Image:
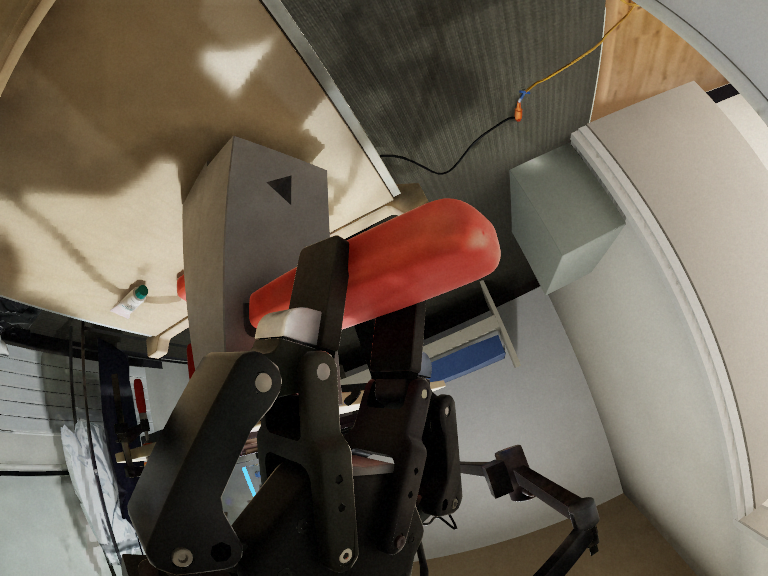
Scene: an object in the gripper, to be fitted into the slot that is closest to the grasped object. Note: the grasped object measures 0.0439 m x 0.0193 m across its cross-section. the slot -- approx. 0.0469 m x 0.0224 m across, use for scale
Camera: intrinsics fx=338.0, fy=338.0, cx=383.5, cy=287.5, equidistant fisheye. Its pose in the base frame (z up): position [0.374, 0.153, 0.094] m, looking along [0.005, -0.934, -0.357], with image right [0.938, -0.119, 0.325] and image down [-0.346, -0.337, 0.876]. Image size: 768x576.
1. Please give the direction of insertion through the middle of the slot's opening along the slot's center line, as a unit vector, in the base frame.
[-0.77, -0.56, -0.30]
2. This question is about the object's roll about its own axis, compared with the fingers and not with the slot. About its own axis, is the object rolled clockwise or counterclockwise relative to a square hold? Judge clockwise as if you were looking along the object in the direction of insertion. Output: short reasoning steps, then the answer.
Across its leading end, its midline runs from x=287, y=298 to x=287, y=335
Square in the fingers, that would run from x=289, y=298 to x=285, y=335
So it's rolled about 7° counterclockwise
So: counterclockwise
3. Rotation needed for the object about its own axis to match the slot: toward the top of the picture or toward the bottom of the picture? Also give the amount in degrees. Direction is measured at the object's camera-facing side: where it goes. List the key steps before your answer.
Across its leading end, its midline runs from x=287, y=298 to x=287, y=335
Matched to the slot, that would run from x=285, y=297 to x=289, y=335
So it's rolled about 8° toward the top of the picture
So: 8° down
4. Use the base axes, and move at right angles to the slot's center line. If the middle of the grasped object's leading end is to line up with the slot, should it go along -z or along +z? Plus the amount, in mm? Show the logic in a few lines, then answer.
Move toward the bottom of the picture ≈ -0.2 mm, along [-0.12, -0.34, 0.93]
Move to the far side ≈ 0.1 mm, along [0.62, -0.76, -0.19]
z: -0.2 × 0.93 + 0.1 × -0.19 = -0.2 mm
So: 0.2 mm -z
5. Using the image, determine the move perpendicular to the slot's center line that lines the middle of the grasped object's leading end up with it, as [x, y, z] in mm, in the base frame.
[0.1, 0.0, -0.2]
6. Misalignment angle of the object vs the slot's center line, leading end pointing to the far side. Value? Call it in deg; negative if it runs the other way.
-2
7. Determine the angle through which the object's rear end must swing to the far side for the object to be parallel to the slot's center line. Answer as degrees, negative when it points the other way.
-2
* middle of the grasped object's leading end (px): x=287, y=316
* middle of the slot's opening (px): x=285, y=316
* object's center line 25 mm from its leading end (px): x=318, y=302
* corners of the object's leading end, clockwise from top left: x=249, y=288, x=320, y=305, x=322, y=340, x=247, y=329
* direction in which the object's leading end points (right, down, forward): [-0.75, 0.30, 0.58]
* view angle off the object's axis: 37°
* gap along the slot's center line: 2.0 mm
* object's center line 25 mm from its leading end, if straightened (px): x=318, y=309
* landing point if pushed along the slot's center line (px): x=285, y=317
